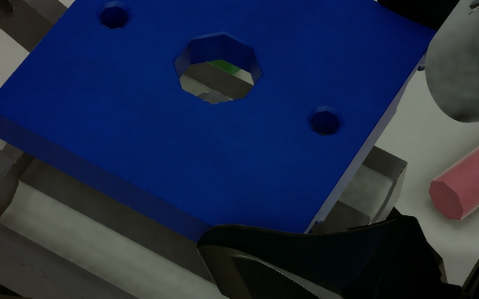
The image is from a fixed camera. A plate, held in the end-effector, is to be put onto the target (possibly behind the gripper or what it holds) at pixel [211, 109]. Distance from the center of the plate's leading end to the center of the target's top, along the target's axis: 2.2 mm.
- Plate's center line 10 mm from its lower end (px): [217, 72]
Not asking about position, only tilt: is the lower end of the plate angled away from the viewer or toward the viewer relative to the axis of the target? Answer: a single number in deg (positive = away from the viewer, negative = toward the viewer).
-1
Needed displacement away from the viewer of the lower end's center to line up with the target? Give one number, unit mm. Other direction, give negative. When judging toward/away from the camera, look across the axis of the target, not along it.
-3.6
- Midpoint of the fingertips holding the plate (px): [308, 131]
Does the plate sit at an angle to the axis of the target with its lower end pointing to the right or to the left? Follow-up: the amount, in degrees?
0°
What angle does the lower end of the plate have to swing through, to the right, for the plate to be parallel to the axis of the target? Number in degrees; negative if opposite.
0
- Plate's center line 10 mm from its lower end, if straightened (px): [217, 72]
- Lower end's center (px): [215, 94]
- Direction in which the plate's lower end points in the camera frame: [-0.07, 0.56, 0.83]
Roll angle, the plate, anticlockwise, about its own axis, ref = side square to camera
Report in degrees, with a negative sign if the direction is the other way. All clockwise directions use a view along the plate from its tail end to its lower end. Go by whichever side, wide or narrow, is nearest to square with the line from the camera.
-27
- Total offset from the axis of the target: 3.8 mm
